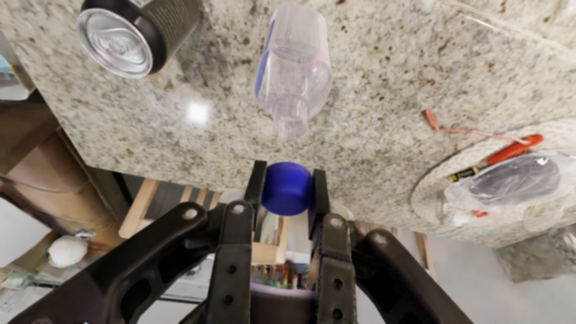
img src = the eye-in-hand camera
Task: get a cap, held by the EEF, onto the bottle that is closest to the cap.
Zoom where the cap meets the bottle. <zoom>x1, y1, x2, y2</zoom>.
<zoom>210, 70, 370, 230</zoom>
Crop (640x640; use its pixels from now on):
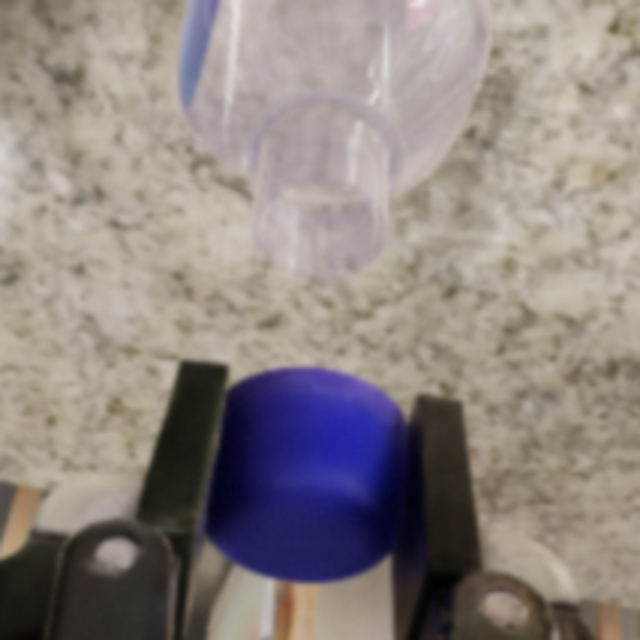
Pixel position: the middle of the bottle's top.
[318, 231]
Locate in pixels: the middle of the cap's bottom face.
[310, 430]
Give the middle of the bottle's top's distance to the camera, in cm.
17.0 cm
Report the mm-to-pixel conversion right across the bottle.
5.4
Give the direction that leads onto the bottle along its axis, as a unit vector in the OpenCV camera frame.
[0.06, -0.76, 0.65]
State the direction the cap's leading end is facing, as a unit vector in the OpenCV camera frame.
[0.08, -0.75, 0.65]
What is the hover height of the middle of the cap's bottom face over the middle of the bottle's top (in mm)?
43
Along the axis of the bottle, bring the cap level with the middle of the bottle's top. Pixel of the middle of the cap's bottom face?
[324, 244]
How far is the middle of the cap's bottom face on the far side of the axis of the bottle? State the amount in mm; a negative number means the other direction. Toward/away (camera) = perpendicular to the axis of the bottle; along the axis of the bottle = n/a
+3
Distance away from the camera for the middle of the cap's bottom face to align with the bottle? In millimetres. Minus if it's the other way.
-3
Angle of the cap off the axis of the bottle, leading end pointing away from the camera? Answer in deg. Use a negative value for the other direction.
+0.6
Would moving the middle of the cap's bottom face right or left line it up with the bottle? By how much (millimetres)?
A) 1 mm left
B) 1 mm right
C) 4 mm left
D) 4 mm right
A
